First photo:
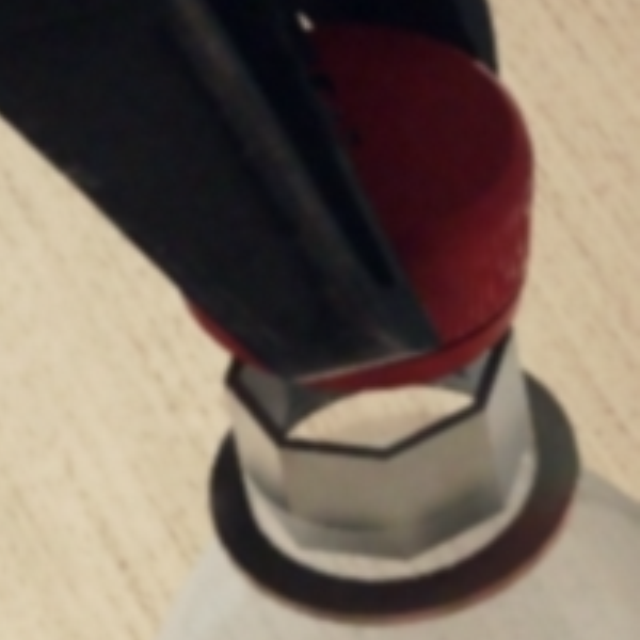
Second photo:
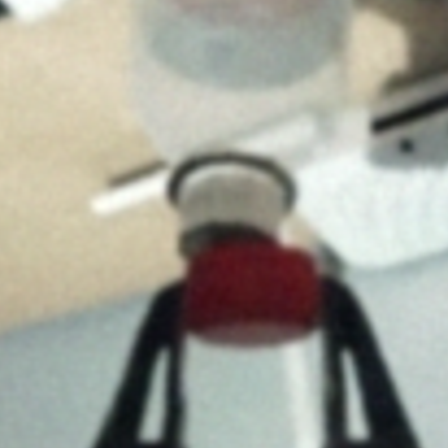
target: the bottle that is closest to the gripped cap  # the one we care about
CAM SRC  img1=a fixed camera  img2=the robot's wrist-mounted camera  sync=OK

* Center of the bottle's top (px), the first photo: (367, 354)
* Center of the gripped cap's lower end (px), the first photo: (348, 267)
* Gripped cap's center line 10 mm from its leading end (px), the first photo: (356, 184)
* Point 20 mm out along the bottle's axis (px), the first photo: (334, 194)
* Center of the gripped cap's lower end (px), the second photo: (251, 265)
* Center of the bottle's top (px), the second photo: (228, 249)
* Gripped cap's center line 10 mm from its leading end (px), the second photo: (252, 306)
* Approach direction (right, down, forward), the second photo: [0.08, -0.78, 0.62]
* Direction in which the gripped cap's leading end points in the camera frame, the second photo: [0.00, -0.89, 0.46]
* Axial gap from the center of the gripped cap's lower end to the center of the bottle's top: 5.1 mm
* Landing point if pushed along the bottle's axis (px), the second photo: (252, 246)
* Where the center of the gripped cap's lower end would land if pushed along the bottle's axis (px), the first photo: (356, 307)
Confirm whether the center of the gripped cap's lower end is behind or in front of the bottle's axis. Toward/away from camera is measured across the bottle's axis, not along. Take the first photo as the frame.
Behind
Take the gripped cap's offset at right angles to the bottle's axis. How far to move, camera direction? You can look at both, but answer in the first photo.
5.9 mm toward the camera.
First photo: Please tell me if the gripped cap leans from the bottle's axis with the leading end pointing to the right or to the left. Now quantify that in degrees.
12 deg left
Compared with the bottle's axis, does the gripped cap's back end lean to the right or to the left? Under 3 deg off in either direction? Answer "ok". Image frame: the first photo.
Right
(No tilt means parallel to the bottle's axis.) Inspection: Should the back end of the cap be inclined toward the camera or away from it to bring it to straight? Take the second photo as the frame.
The back end should be inclined 11° toward the camera.
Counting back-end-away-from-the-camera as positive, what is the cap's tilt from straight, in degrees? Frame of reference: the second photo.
11 degrees
